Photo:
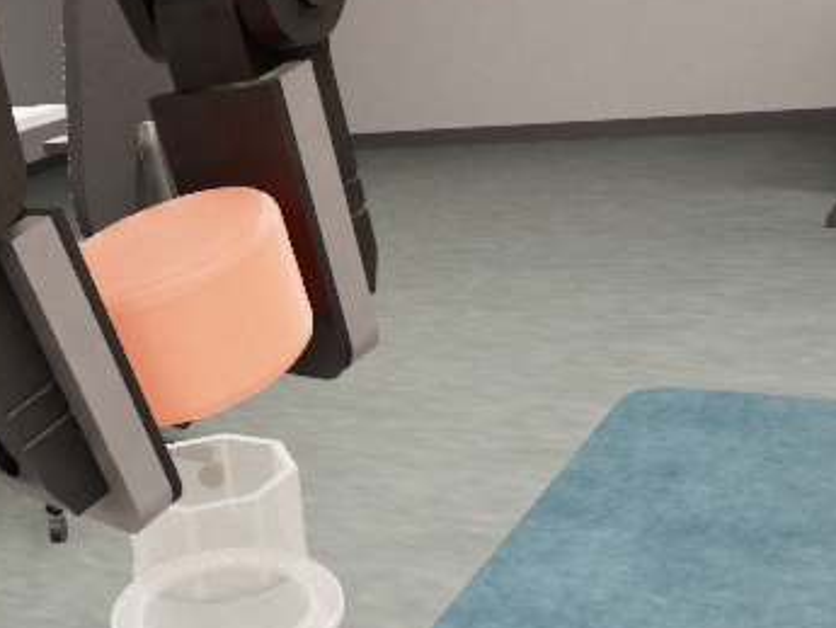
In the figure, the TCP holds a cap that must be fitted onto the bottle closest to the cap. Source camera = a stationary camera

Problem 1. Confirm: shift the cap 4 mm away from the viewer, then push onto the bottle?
No. Tilt the cap's back end 12.7° to the right and 5.6° away from the viewer, pivoting on its lower end. Then make that move, and guide it straight on.

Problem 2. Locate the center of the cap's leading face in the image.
[200, 366]

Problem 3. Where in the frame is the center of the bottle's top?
[206, 469]

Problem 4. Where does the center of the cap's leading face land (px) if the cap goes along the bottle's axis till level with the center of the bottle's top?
[215, 480]

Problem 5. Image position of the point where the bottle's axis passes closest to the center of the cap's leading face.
[191, 357]
